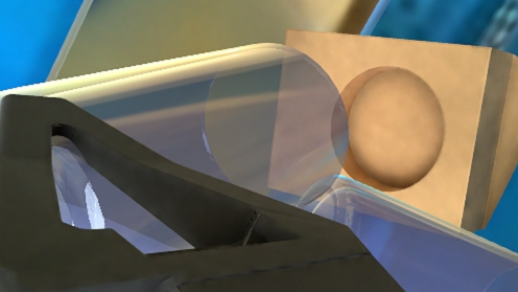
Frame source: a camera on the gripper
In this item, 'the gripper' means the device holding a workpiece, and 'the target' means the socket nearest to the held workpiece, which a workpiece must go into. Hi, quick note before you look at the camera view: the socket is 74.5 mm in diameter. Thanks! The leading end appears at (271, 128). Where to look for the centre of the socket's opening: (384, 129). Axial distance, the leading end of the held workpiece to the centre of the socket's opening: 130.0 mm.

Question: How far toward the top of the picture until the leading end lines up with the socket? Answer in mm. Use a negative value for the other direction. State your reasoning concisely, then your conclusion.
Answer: Leading end at (271, 128), socket at (384, 129)
Gap along the axis ≈ 130.0 mm
Pushed straight in, it lands at (404, 125)
Its miss has a component of 3.6 px toward the top of the picture
Scale that way ≈ 1.7 px/mm
Offset = 3.6 / 1.7 = 2.1 mm
So: -2.1
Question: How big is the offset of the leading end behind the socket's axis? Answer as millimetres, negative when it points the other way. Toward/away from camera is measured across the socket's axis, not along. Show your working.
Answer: Leading end at (271, 128), socket at (384, 129)
Gap along the axis ≈ 130.0 mm
Pushed straight in, it lands at (404, 125)
Its miss has a component of 20.5 px toward the viewer
Scale that way ≈ 1.55 px/mm
Offset = 20.5 / 1.55 = 13.2 mm
So: -13.2
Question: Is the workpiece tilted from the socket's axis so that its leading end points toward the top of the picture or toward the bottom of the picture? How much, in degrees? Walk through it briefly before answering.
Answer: Leading end at (271, 128)
50 mm back along its center line: (201, 155)
If it were straight, that would be at (185, 129)
The difference has a component of 25.8 px toward the bottom of the picture
At about 2.92 px/mm, that's 25.8 / 2.92 = 8.8 mm
Its tail end leans asin(8.8 / 50) = 10° that way, so its leading end points toward the top of the picture
So: Up, 10°
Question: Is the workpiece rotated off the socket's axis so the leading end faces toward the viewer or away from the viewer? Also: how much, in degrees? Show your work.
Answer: If it were straight, the workpiece would be seen about 37° from end-on
It's seen about 31° from end-on
Its tail end leans 37 - 31 = 6° toward the viewer, so its leading end points away from the viewer
So: Away, 6°
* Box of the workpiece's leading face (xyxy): [202, 42, 350, 208]
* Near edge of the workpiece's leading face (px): (349, 123)
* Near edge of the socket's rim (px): (444, 127)
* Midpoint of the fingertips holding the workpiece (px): (2, 199)
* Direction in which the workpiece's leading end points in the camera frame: [0.45, -0.24, 0.86]
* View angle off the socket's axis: 26°
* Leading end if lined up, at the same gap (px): (246, 133)
